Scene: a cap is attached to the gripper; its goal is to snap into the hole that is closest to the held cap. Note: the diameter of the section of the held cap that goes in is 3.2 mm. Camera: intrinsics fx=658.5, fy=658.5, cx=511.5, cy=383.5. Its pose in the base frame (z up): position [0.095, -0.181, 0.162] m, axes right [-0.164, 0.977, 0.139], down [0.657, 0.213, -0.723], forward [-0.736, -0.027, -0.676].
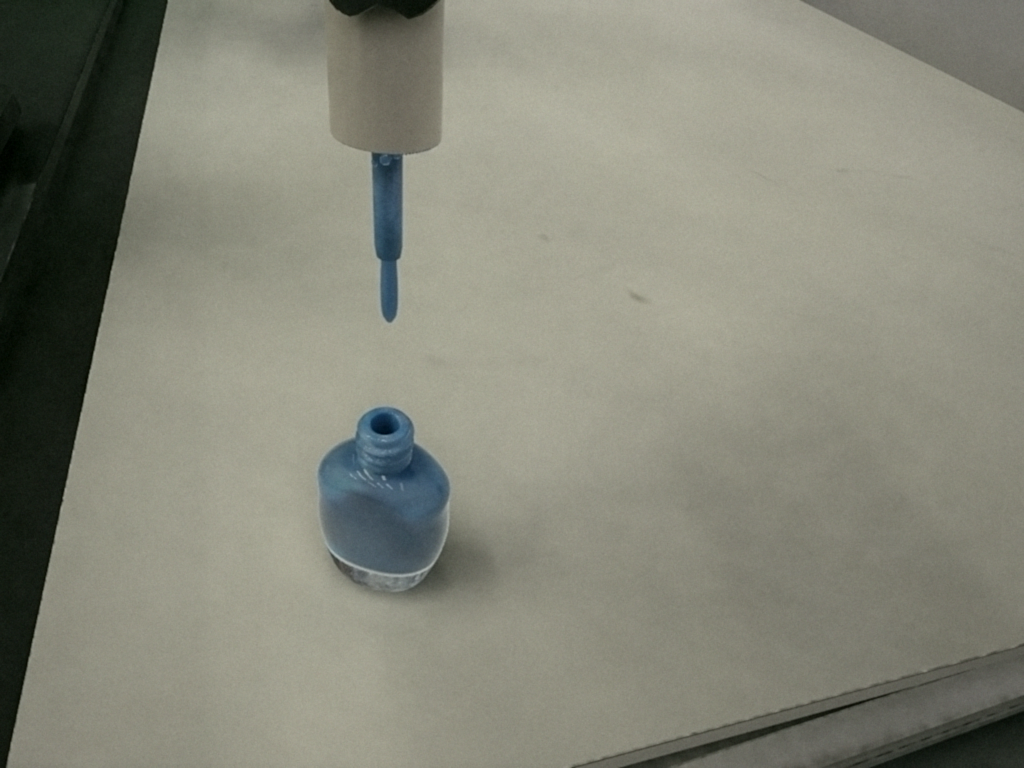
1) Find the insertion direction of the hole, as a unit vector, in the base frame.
[0.00, 0.00, -1.00]
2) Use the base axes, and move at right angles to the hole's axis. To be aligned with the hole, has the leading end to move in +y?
No
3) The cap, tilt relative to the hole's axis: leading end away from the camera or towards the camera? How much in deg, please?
Towards, 3°
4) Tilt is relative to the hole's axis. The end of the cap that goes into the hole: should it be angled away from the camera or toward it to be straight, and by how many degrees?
Away from the camera, 3°
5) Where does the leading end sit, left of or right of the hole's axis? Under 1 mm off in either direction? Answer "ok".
ok
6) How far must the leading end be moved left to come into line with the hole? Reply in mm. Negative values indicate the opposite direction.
+0.6
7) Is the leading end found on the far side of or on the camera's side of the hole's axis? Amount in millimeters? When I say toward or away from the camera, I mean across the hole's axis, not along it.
Camera's side, 1.8 mm
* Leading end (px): (389, 320)
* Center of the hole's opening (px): (385, 423)
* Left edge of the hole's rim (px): (370, 423)
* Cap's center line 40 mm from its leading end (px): (386, 93)
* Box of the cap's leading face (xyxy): [381, 316, 397, 324]
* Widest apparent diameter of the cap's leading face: 15 px
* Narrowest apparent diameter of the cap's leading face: 8 px
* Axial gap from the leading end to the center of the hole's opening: 29.7 mm
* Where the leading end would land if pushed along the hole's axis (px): (387, 429)
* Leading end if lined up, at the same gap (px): (386, 314)
